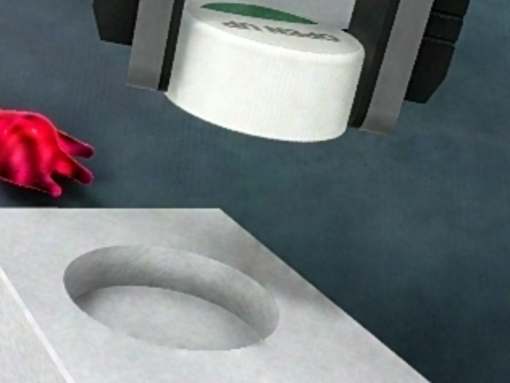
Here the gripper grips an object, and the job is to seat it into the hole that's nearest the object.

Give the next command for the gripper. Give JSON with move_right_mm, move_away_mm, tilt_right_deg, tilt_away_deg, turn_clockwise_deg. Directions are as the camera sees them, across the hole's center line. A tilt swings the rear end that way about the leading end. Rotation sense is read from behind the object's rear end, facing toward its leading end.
{"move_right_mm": -6.2, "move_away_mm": -8.5, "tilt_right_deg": 0, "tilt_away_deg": 4, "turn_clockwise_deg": 0}
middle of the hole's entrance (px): [173, 292]
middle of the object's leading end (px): [254, 104]
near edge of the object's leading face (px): [249, 135]
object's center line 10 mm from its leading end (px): [268, 47]
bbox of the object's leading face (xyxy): [162, 72, 345, 142]
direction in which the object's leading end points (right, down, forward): [-0.22, 0.91, 0.35]
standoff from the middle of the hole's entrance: 32.9 mm
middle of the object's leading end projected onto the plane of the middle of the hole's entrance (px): [212, 280]
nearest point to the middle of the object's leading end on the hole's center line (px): [214, 107]
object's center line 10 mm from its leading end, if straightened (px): [268, 46]
